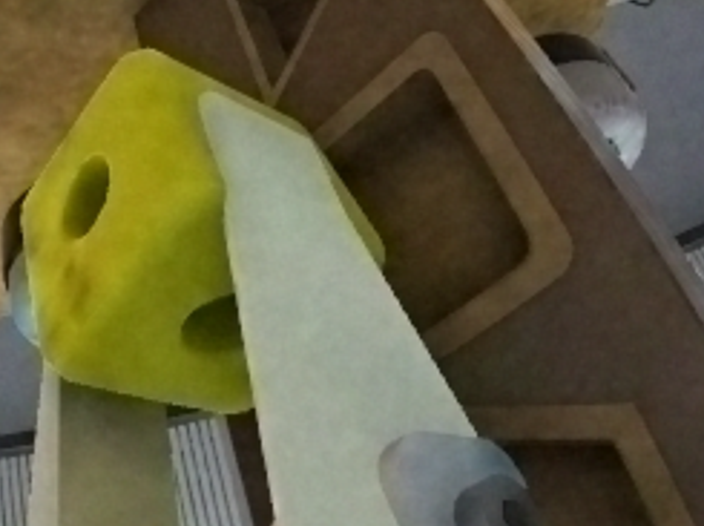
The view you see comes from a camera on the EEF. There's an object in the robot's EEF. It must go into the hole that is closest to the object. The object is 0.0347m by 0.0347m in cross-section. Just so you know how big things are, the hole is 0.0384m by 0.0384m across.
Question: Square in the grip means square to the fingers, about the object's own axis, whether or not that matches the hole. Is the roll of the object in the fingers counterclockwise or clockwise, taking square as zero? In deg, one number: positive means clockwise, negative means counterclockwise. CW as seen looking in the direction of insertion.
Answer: -12
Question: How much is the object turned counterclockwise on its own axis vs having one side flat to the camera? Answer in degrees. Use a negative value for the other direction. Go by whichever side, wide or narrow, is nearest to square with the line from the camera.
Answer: -32
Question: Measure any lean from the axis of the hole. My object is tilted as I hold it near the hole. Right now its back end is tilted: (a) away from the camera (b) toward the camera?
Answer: a
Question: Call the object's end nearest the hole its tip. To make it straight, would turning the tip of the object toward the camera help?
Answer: No
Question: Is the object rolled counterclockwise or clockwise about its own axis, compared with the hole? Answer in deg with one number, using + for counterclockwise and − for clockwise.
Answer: 11
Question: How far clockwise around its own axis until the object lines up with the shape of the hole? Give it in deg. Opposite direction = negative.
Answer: 11
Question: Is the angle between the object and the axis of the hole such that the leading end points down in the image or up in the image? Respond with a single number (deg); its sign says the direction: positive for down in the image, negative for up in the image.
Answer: 0
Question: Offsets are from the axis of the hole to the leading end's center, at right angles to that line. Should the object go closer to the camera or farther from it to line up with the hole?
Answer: Closer
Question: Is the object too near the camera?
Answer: No
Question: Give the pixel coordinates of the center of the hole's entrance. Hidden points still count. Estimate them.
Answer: [381, 224]
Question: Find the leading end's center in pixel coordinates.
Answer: [280, 268]
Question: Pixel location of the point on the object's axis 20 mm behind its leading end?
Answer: [174, 231]
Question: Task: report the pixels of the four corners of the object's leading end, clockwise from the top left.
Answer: [307, 123], [402, 264], [249, 422], [189, 268]
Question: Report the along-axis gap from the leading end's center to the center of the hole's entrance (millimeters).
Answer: 8 mm
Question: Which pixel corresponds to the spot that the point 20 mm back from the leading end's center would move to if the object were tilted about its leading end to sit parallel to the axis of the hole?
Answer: [181, 235]
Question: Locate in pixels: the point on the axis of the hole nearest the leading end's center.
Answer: [348, 210]
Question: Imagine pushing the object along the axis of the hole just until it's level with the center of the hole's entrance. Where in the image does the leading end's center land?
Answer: [315, 279]
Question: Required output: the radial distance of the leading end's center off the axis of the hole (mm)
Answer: 15 mm
